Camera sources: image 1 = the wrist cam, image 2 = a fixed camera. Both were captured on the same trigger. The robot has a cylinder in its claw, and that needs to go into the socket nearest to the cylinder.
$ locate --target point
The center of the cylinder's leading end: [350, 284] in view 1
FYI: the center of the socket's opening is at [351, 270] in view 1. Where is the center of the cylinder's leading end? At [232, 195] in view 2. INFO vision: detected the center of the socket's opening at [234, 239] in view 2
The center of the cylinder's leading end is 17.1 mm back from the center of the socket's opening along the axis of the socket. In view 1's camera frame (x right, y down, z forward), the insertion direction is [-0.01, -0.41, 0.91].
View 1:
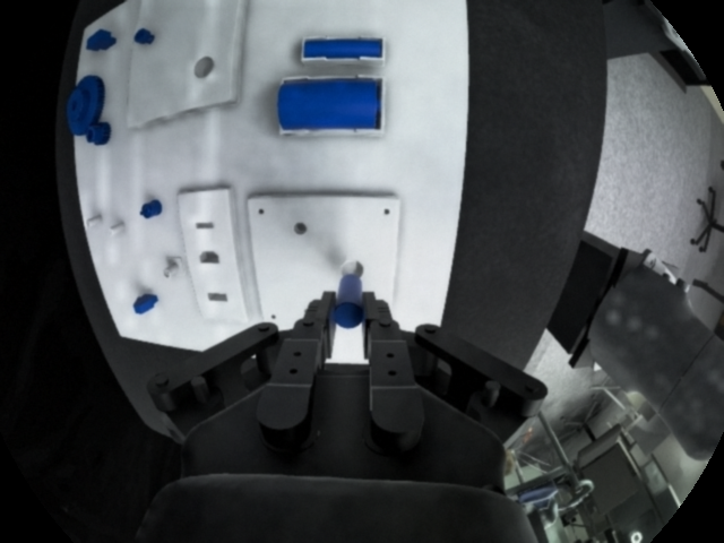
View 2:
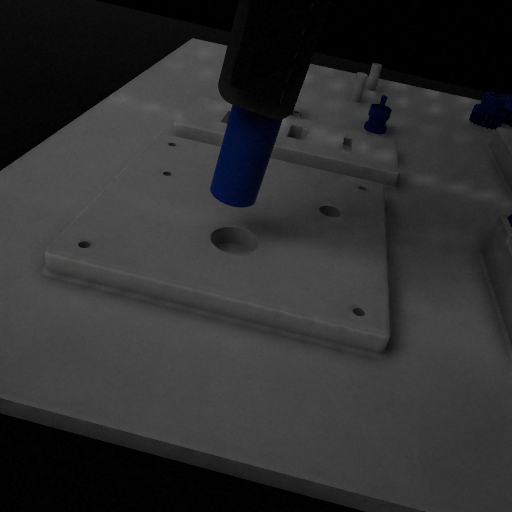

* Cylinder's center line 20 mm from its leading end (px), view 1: [349, 295]
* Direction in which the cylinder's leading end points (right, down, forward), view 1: [-0.01, -0.30, 0.95]
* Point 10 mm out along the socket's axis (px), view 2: [238, 215]
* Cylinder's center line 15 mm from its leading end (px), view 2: [244, 155]
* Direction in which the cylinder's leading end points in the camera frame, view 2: [-0.28, 0.78, 0.56]
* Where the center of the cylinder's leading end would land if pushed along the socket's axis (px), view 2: [226, 237]
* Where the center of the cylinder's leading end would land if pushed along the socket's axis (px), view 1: [351, 274]
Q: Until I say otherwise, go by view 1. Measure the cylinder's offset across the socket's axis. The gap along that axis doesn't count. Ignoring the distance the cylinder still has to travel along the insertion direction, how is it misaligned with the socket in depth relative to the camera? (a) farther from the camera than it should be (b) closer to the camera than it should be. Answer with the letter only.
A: a
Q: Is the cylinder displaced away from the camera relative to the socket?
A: Yes
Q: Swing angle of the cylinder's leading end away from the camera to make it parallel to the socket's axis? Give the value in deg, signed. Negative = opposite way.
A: -7
